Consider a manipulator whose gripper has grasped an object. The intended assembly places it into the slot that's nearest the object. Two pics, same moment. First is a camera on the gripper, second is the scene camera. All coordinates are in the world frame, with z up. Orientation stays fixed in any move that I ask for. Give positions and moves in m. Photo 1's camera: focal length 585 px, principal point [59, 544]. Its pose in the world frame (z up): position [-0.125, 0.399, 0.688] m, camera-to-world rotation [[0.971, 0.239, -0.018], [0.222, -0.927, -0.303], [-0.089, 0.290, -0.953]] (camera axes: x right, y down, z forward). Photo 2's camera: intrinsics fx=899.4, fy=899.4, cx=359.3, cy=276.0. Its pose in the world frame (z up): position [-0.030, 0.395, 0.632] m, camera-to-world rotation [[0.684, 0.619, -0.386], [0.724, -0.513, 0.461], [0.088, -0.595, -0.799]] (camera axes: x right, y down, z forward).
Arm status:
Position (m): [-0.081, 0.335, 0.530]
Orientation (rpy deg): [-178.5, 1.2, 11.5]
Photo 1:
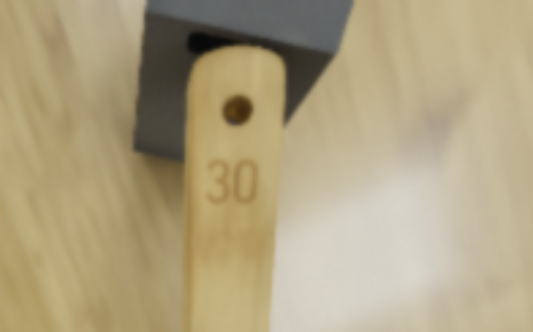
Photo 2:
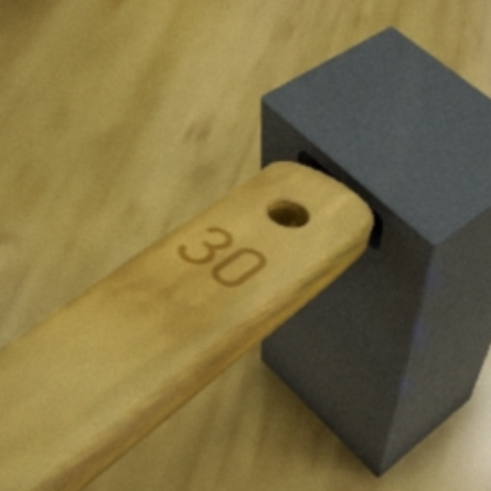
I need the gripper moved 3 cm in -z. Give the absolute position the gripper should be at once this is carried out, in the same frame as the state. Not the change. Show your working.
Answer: Now at [-0.081, 0.335, 0.530]
Move by [0.000, 0.000, -0.030]
x: -0.081 + 0.000 = -0.081
y: 0.335 + 0.000 = 0.335
z: 0.530 - 0.030 = 0.500
Final answer: [-0.081, 0.335, 0.500]
